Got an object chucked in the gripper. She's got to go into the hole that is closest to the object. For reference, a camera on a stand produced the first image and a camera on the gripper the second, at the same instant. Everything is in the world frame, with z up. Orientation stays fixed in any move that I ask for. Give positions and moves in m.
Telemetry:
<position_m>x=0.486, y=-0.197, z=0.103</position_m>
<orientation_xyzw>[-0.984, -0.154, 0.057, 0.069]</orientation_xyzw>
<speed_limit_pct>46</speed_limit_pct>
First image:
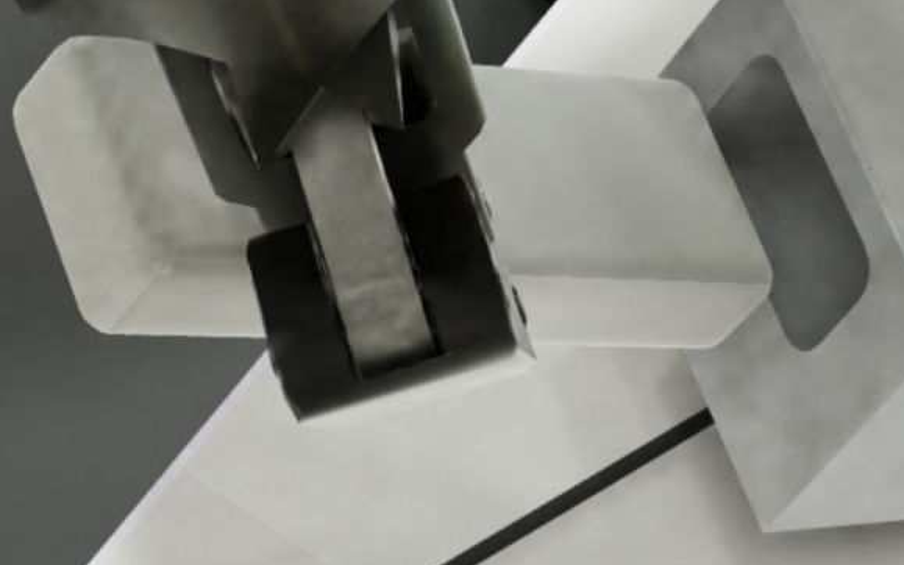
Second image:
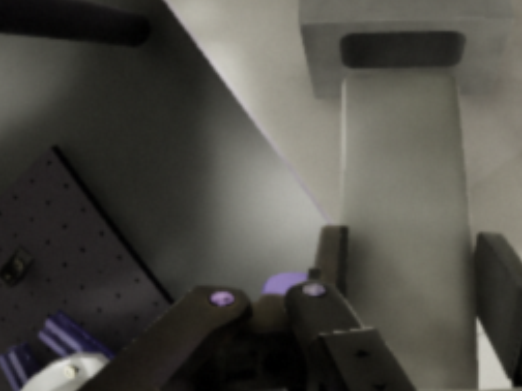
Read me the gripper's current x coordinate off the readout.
0.486 m
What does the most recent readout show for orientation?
[-0.984, -0.154, 0.057, 0.069]
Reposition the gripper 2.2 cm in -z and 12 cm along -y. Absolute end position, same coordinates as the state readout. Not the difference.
x=0.486, y=-0.317, z=0.081
